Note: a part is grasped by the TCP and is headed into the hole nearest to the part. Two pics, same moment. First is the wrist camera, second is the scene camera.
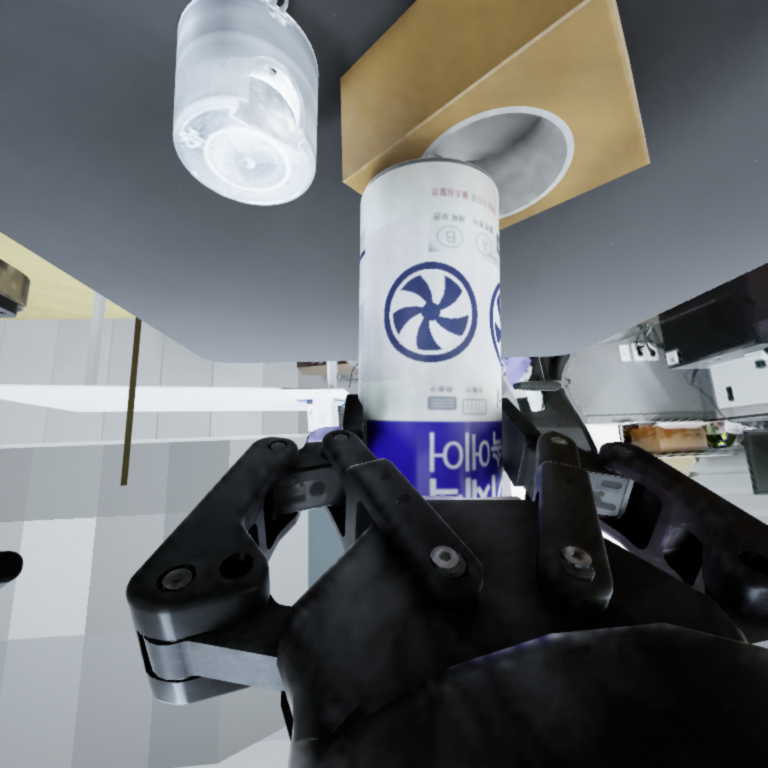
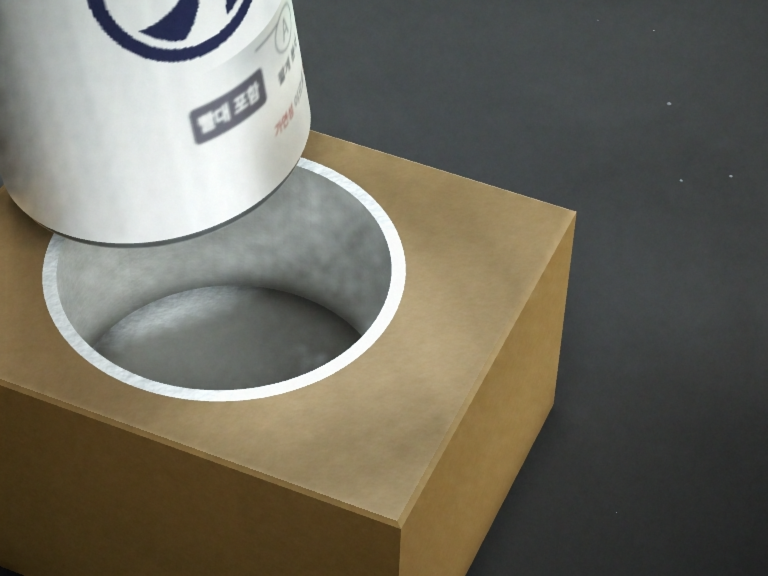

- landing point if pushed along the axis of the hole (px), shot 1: (426, 183)
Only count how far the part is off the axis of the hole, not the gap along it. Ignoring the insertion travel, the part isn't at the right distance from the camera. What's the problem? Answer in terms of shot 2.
It's too far from the camera.
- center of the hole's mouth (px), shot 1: (489, 176)
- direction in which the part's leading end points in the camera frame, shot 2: [0.10, 0.70, 0.71]
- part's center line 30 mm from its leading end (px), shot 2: (128, 22)
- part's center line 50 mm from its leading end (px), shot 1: (428, 310)
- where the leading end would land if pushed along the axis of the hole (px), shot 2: (159, 179)
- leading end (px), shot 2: (157, 144)
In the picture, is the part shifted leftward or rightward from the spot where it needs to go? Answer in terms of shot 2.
It's shifted leftward.
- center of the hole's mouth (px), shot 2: (224, 266)
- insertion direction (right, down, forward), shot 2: [-0.02, 0.71, 0.71]
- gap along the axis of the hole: 9 mm
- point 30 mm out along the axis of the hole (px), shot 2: (219, 145)
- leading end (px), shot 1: (428, 200)
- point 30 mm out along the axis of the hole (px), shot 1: (495, 237)
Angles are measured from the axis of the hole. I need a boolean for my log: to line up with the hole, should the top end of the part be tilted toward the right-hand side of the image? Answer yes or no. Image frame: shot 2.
yes
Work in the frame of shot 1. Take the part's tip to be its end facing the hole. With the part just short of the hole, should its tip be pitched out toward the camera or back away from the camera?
Back away from the camera
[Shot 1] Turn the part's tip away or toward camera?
away
